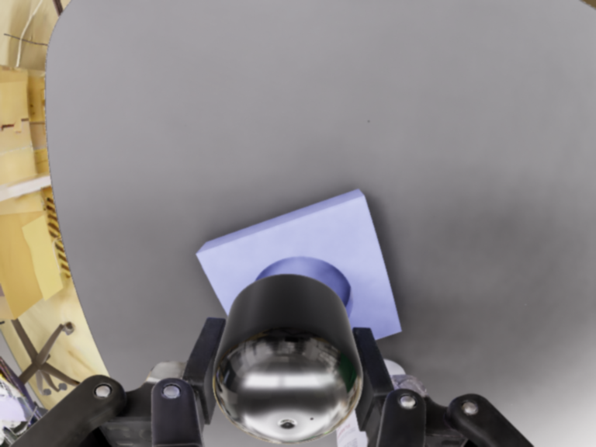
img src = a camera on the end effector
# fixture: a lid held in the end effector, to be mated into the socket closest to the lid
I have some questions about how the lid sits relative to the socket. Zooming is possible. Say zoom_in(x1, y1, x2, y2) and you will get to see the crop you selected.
zoom_in(150, 107, 490, 447)
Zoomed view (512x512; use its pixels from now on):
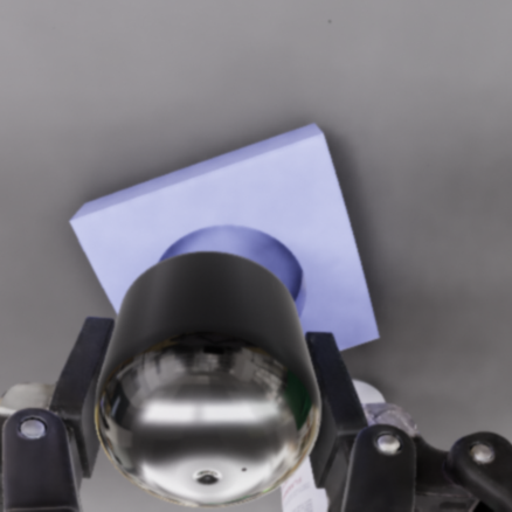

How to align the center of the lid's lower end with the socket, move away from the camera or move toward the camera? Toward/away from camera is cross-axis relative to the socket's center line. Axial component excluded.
Away

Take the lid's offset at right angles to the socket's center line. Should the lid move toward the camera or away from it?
away

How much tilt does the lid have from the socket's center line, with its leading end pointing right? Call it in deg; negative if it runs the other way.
-3

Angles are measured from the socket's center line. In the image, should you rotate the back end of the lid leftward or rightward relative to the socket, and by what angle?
Leftward, 3°

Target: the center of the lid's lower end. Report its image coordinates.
(208, 330)

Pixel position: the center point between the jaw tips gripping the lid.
(207, 348)

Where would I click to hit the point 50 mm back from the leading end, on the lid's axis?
(207, 468)

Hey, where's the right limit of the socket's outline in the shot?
(305, 300)

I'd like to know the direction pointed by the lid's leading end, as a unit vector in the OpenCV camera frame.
[-0.02, -0.29, 0.96]

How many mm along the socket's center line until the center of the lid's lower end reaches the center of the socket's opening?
26.8 mm

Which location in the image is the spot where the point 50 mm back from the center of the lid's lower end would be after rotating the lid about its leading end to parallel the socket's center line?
(192, 467)
